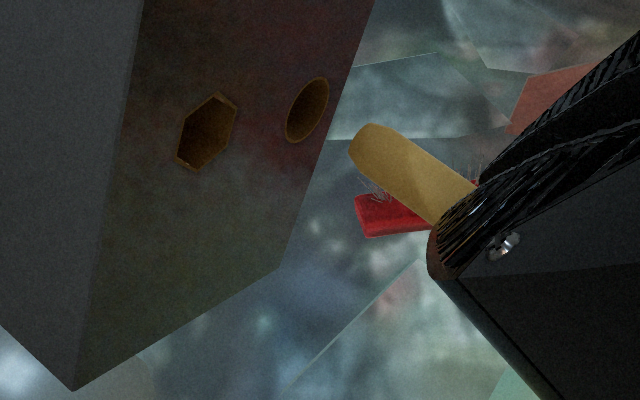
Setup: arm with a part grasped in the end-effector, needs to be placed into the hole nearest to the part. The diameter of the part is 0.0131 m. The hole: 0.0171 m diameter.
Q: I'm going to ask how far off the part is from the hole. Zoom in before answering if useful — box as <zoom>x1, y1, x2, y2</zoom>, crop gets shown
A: <zoom>250, 10, 550, 310</zoom>
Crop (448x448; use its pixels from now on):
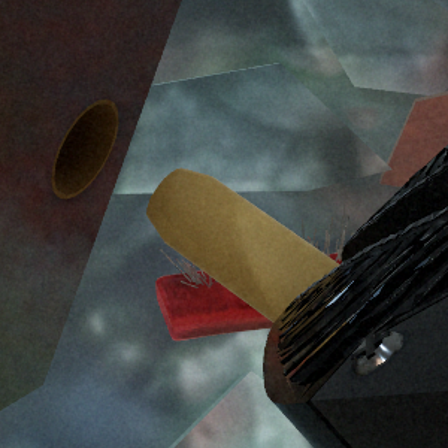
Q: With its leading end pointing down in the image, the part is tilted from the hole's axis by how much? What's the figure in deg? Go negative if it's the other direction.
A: -6
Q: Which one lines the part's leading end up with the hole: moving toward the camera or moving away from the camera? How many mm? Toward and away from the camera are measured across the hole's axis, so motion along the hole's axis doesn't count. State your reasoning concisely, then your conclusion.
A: Leading end at [166, 193], hole at [86, 150]
Gap along the axis ≈ 16.7 mm
Pushed straight in, it lands at [85, 149]
Its miss has a component of 0.7 px toward the camera
Scale that way ≈ 2.59 px/mm
Offset = 0.7 / 2.59 = 0.3 mm
So: Away, 0.3 mm
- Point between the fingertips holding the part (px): [333, 307]
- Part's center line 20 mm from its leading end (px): [264, 263]
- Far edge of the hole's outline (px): [104, 160]
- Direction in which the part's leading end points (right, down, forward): [-0.73, -0.58, 0.37]
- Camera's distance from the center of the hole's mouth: 14.6 cm
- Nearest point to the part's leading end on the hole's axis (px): [167, 194]
